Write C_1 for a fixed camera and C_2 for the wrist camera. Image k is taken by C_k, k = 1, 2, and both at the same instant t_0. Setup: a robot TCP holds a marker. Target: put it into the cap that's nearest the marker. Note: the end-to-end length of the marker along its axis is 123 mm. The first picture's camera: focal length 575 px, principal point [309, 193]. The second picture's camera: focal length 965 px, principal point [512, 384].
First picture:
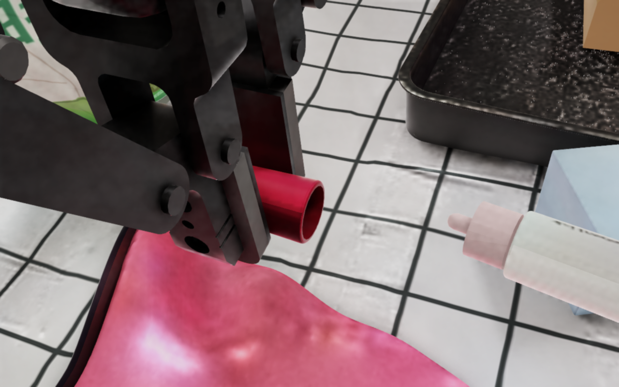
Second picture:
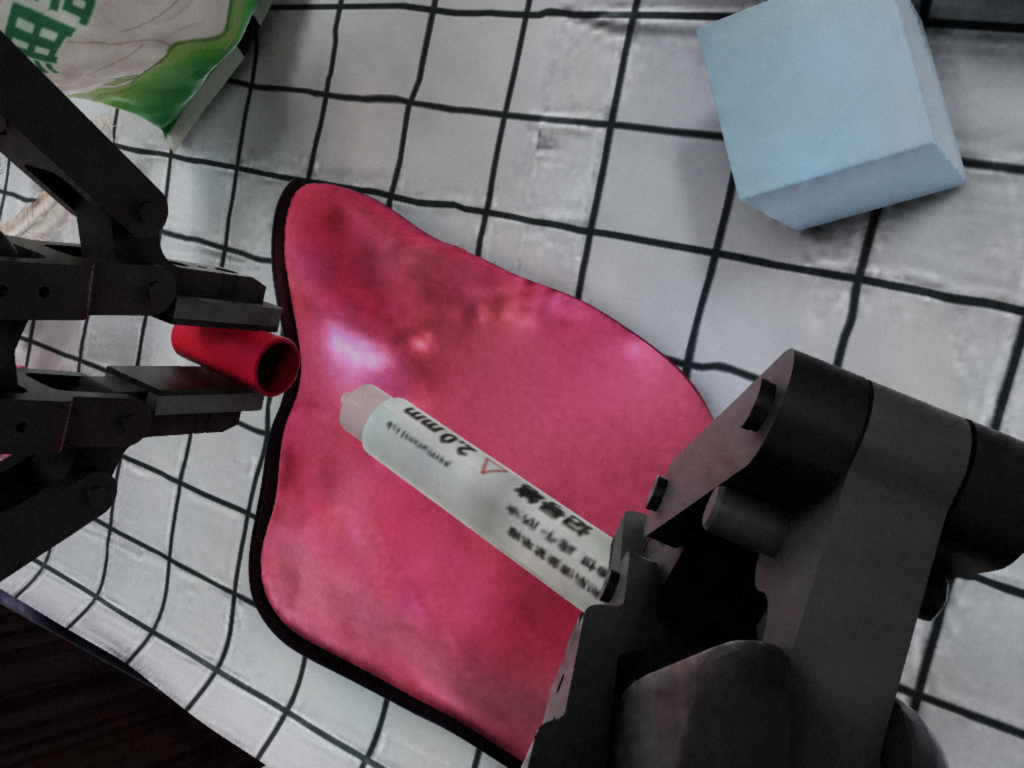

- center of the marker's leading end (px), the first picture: [448, 218]
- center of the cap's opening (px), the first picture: [313, 212]
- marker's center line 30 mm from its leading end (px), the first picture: [589, 270]
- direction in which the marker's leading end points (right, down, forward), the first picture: [-0.83, -0.33, 0.44]
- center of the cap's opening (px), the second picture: [277, 368]
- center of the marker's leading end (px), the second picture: [344, 396]
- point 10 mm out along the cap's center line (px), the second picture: [304, 378]
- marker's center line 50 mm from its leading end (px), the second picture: [493, 501]
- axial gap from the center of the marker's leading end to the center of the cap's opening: 33 mm
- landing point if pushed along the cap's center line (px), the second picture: [253, 360]
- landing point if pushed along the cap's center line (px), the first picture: [313, 183]

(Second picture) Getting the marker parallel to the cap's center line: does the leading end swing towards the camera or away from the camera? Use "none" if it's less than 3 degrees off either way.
none

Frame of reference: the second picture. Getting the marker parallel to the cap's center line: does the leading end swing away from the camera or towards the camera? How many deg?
towards, 1 degree

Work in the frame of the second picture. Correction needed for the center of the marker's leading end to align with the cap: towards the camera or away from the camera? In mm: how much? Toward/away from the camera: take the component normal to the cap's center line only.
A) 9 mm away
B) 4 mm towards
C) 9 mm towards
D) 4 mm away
A

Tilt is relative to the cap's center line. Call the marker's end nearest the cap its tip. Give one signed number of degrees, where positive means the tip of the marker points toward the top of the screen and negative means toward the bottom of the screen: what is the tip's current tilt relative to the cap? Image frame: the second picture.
10

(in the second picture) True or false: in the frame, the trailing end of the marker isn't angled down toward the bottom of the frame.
False
